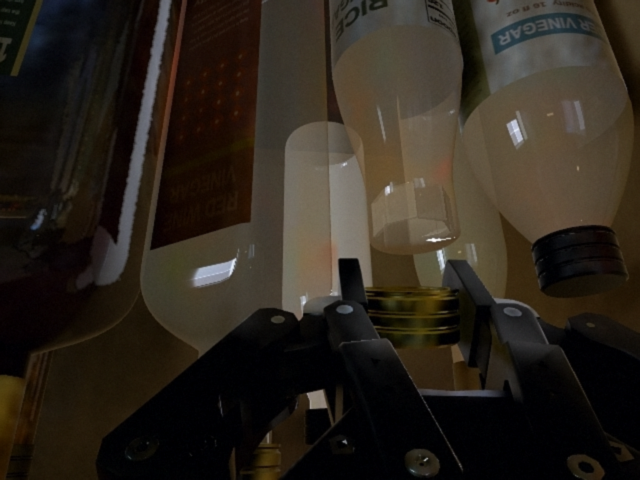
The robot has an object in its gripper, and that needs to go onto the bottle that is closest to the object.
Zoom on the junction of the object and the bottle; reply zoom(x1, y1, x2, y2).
zoom(280, 140, 520, 380)
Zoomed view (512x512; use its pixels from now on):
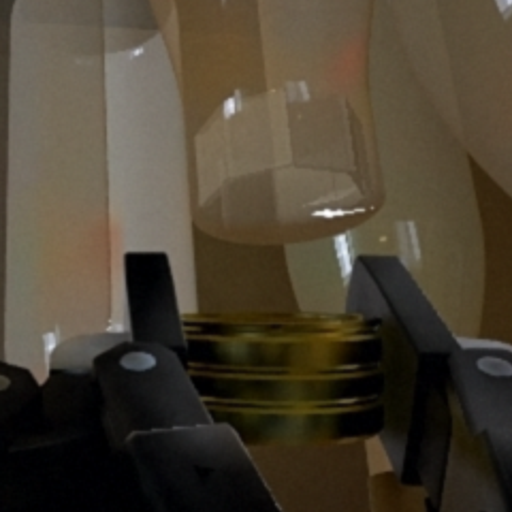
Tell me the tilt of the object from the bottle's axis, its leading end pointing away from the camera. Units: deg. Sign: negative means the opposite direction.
-21
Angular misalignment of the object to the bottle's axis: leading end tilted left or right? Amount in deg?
5 degrees right
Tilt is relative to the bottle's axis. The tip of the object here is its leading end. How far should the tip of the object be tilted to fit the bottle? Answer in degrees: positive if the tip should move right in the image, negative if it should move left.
-5°
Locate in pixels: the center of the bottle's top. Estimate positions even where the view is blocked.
(286,208)
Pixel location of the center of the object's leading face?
(271,316)
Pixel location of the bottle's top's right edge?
(386,197)
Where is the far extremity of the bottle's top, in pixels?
(289,244)
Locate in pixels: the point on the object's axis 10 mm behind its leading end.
(272,379)
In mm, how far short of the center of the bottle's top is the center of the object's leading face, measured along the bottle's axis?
18.9 mm
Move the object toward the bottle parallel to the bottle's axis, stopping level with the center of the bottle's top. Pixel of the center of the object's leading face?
(260,209)
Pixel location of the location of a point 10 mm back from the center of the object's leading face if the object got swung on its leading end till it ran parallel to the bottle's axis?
(277,377)
